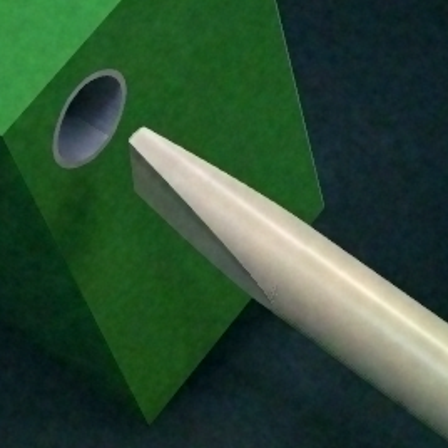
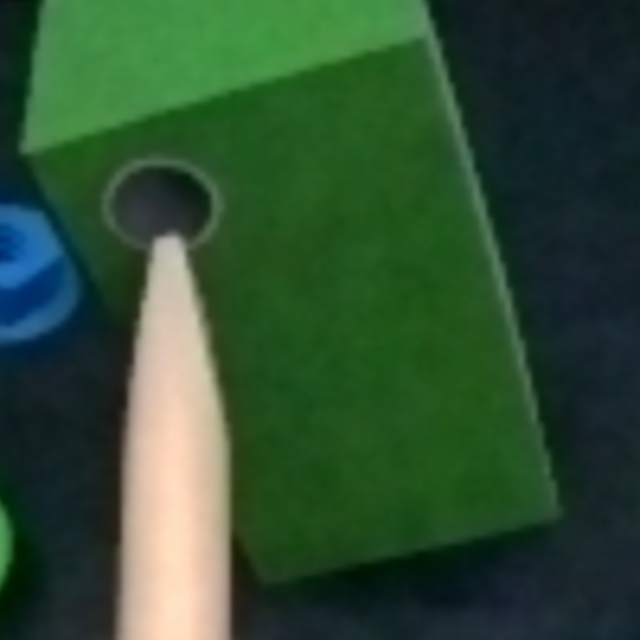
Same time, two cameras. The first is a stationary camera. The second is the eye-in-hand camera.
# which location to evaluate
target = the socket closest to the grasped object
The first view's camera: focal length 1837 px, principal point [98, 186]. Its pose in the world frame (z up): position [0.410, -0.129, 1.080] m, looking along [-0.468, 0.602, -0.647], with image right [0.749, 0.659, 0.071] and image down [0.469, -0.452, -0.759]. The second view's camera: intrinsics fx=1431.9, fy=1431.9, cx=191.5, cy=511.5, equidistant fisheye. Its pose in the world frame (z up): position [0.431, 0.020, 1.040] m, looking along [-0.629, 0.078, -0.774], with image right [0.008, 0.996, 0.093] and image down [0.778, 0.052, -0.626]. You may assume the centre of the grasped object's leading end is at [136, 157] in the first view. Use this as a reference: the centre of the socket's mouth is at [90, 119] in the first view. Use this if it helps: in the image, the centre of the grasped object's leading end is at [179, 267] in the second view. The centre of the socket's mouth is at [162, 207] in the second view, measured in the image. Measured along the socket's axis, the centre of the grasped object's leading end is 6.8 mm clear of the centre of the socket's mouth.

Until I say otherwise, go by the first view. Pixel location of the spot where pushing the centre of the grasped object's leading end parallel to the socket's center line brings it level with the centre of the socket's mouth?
[100, 135]

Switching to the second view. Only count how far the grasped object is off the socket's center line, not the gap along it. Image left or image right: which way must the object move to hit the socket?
Image left

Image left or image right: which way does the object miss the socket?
Image right

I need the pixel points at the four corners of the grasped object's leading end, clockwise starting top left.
[154, 235], [180, 230], [203, 298], [178, 302]

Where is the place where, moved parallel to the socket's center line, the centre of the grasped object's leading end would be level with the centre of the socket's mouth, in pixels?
[179, 234]

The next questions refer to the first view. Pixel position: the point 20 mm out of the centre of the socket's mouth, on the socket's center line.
[201, 186]

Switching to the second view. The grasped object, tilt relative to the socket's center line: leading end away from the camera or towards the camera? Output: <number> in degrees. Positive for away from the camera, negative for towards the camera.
-5

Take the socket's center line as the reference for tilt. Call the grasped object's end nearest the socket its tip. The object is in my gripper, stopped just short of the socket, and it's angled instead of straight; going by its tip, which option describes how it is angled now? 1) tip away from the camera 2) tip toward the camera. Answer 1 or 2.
2

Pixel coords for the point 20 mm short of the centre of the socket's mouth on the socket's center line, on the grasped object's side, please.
[160, 311]

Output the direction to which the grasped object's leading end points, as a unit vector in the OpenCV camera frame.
[0.01, -0.83, 0.55]

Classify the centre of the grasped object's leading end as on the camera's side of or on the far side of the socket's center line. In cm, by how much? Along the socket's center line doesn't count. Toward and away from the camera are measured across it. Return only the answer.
Far side, 0.5 cm

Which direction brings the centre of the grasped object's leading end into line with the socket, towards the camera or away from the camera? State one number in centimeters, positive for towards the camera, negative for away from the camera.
0.5

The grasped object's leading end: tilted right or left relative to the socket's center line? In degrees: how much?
Right, 1 degree

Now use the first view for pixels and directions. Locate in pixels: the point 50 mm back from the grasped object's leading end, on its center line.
[425, 365]

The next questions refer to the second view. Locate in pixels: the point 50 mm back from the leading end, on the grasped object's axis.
[174, 603]

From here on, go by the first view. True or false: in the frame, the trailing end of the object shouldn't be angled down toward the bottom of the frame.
True

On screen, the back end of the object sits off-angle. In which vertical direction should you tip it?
Up

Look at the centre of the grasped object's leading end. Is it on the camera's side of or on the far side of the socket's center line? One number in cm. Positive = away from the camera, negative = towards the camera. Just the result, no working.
0.5
